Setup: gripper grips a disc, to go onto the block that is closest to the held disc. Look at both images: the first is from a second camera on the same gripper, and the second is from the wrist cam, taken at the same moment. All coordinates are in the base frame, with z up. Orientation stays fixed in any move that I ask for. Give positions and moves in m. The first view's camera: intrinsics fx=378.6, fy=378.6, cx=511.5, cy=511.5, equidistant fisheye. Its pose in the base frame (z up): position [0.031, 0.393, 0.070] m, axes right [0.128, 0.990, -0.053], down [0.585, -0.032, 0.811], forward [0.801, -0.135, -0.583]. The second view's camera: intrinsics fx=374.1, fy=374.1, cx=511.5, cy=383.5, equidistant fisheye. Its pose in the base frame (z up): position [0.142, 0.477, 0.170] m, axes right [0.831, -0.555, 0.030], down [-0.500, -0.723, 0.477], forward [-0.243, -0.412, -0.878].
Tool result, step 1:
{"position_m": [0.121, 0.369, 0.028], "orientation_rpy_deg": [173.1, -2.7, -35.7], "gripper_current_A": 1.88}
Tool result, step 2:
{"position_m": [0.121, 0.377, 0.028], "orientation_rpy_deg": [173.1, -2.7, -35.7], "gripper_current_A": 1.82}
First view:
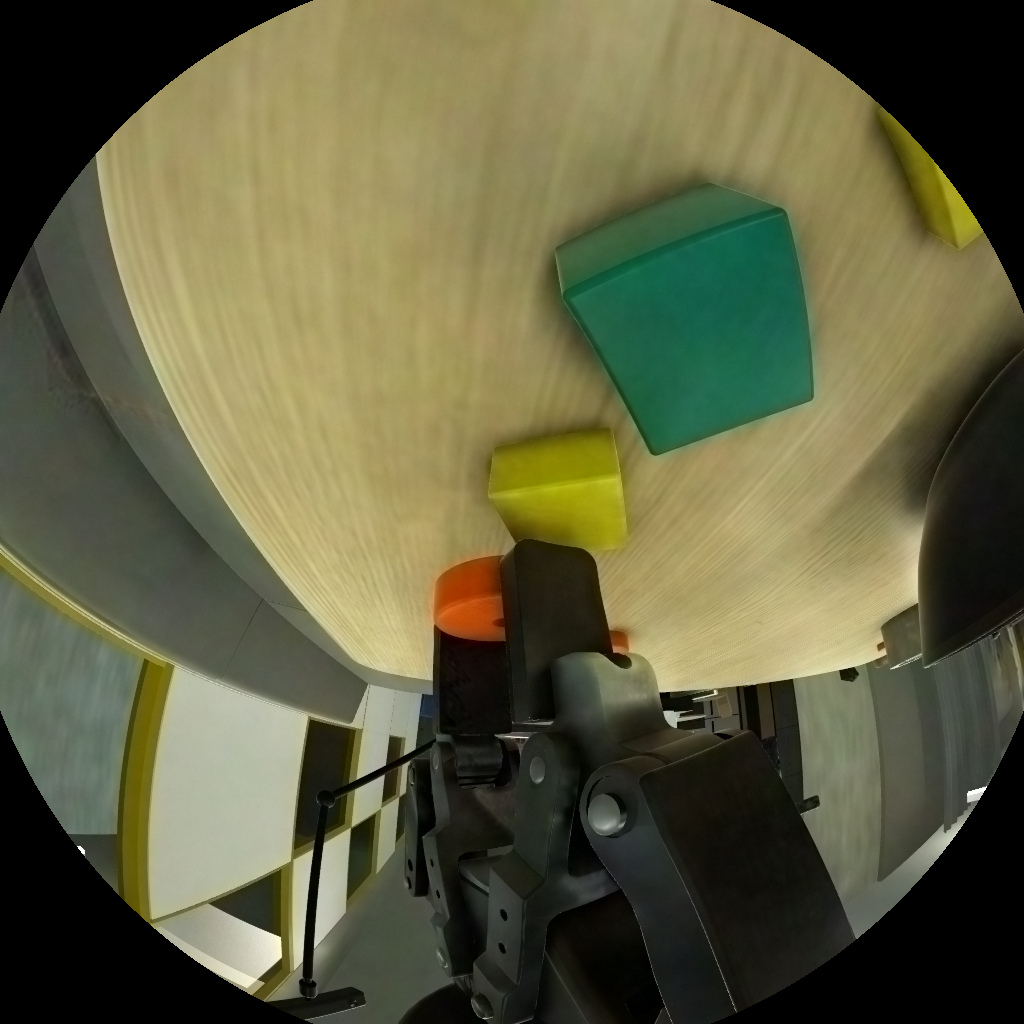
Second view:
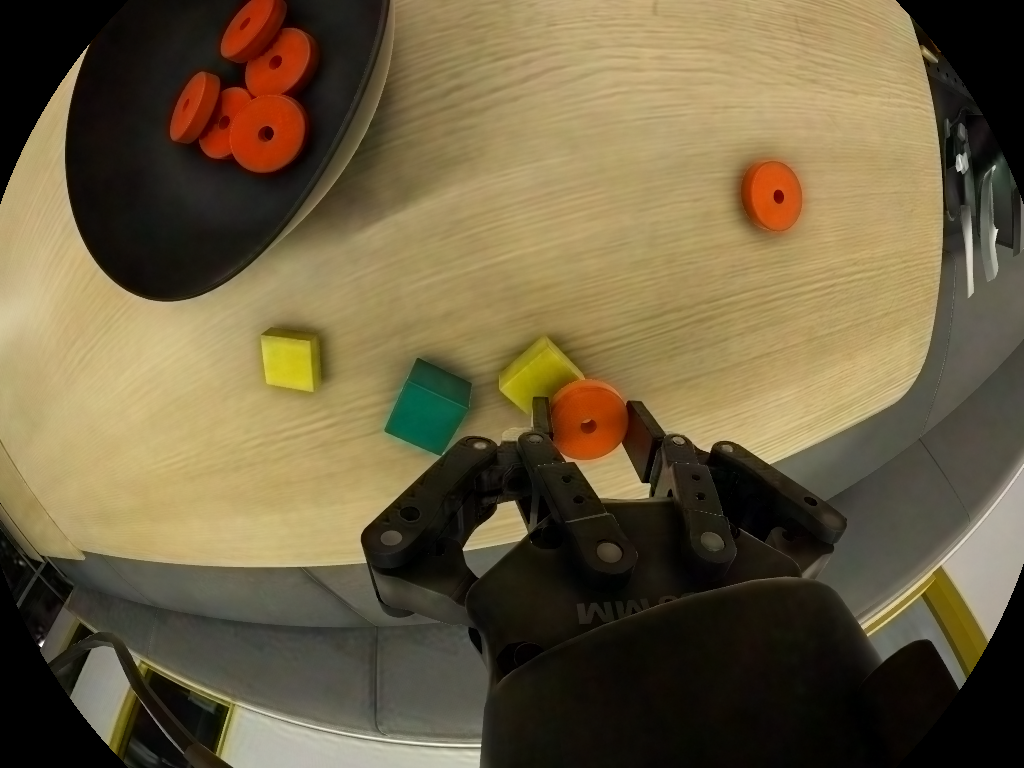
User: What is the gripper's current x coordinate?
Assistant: 0.121 m

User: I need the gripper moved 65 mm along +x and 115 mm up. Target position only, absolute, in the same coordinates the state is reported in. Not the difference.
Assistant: [0.186, 0.377, 0.143]
